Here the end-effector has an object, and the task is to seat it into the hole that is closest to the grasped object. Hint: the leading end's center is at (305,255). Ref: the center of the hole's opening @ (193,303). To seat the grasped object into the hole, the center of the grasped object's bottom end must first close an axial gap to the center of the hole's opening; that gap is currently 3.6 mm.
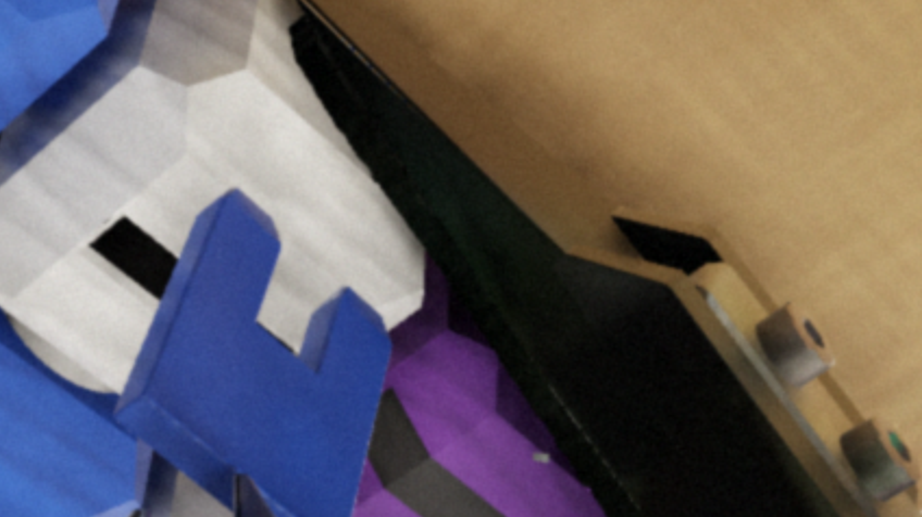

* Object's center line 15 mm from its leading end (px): (257,403)
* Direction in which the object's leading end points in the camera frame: [0.14, -0.57, 0.81]
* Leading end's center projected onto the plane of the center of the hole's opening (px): (308,224)
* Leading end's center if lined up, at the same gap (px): (187,335)

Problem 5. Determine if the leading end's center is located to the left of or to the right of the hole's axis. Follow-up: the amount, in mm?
7.3 mm right

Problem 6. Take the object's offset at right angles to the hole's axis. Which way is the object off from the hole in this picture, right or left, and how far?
Right, 7.3 mm

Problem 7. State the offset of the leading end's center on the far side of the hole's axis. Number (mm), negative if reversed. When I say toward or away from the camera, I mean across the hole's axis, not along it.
-8.4

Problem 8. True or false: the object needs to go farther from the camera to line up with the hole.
True

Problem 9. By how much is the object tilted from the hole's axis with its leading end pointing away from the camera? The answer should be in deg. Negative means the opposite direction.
-3

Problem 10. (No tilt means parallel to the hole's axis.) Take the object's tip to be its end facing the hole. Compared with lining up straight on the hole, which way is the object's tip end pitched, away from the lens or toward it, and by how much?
Toward the lens, 3°

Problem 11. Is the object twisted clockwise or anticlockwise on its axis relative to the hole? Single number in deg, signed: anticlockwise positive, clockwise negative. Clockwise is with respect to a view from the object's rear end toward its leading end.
1

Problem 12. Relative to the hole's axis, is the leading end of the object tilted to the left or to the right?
Right

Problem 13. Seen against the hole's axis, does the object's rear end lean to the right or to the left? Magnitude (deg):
8° left
